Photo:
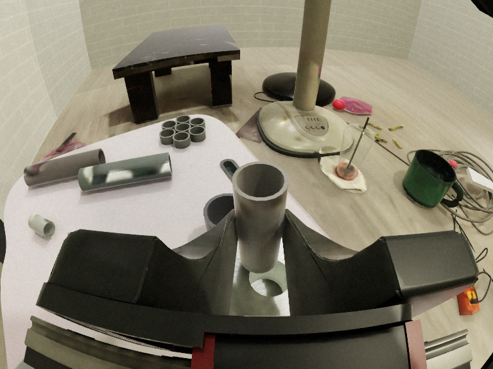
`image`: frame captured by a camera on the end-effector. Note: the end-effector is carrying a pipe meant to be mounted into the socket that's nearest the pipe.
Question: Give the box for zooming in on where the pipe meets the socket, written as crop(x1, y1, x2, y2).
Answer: crop(170, 130, 340, 300)
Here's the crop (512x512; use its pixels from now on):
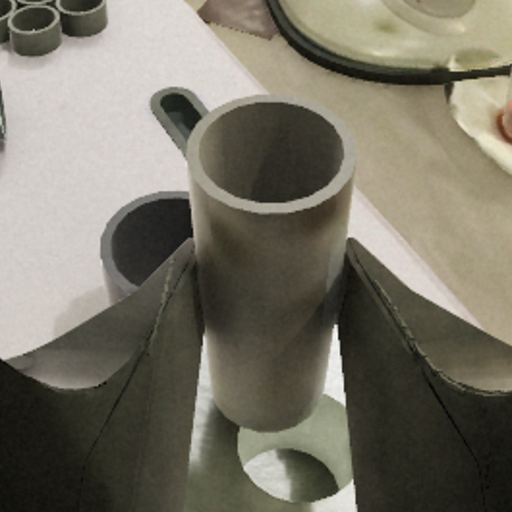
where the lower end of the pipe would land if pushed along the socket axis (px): (266, 389)
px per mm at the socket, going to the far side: 3.9
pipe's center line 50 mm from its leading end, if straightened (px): (287, 247)
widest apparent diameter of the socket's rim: 127 px
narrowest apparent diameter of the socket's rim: 112 px
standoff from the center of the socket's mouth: 4 mm
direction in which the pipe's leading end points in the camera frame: [0.03, 0.70, 0.71]

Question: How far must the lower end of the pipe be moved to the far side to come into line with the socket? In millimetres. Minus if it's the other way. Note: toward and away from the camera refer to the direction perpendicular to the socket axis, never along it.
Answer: -12

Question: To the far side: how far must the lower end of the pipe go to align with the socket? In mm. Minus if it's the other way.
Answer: -12
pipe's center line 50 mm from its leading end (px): (270, 250)
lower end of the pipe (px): (267, 381)

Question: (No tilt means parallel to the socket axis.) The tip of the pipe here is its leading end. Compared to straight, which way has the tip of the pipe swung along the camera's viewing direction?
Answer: Away from the camera

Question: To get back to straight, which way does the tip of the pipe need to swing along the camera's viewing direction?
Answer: Toward the camera
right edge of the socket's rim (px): (364, 454)
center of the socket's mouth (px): (301, 443)

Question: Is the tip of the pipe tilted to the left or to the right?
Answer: The tip is tilted to the right.

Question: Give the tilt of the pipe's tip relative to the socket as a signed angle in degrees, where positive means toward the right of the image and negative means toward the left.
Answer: +3°
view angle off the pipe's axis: 28°
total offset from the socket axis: 16 mm
